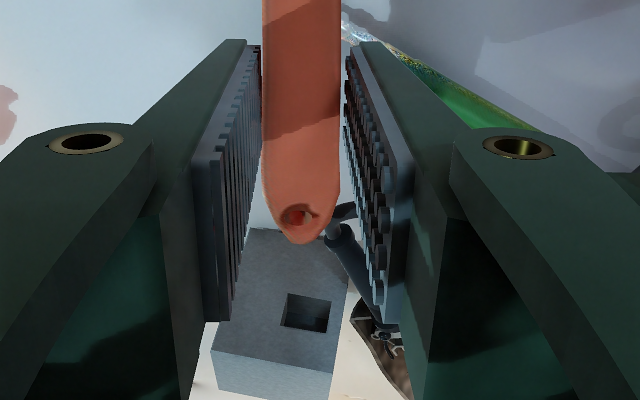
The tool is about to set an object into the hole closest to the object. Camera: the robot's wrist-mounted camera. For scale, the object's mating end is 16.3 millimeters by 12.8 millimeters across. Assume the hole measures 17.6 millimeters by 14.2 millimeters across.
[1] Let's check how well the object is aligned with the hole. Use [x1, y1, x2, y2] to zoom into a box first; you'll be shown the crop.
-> [180, 60, 490, 370]
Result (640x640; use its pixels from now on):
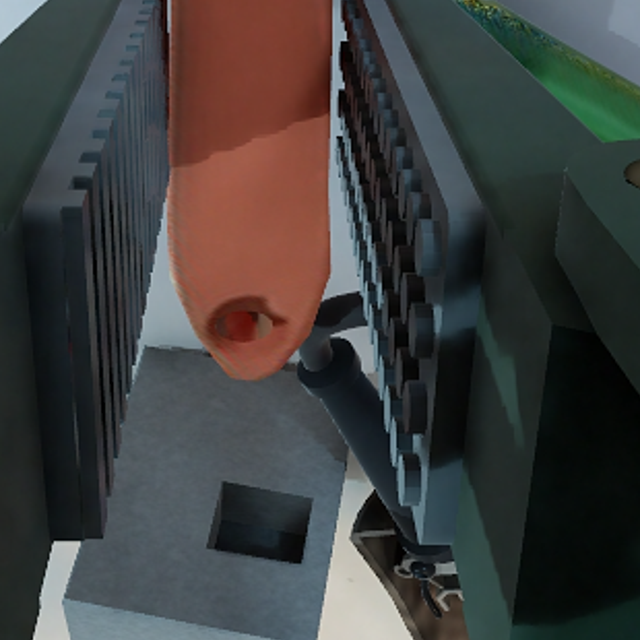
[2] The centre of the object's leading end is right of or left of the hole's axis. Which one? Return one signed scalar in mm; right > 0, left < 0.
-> -4
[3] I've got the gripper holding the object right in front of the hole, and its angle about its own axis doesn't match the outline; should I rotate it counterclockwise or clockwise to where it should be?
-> Rotate it 12° clockwise.
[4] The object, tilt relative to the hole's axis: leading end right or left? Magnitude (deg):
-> 1 degree left
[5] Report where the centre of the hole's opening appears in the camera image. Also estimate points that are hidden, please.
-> (260, 522)
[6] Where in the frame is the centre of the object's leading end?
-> (248, 344)
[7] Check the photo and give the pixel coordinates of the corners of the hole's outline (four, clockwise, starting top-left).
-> (222, 481), (313, 498), (301, 566), (205, 548)
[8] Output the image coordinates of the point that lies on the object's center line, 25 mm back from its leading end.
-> (255, 244)
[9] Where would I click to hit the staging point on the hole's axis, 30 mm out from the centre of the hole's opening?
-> (267, 436)
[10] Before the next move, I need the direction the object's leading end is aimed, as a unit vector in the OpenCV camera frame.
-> [-0.07, 0.56, 0.83]
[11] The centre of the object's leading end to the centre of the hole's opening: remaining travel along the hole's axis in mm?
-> 55 mm
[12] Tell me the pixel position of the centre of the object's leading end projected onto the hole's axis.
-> (275, 345)
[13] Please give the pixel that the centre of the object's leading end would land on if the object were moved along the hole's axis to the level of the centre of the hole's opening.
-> (239, 521)
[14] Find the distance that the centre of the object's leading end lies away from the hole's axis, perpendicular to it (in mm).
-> 4
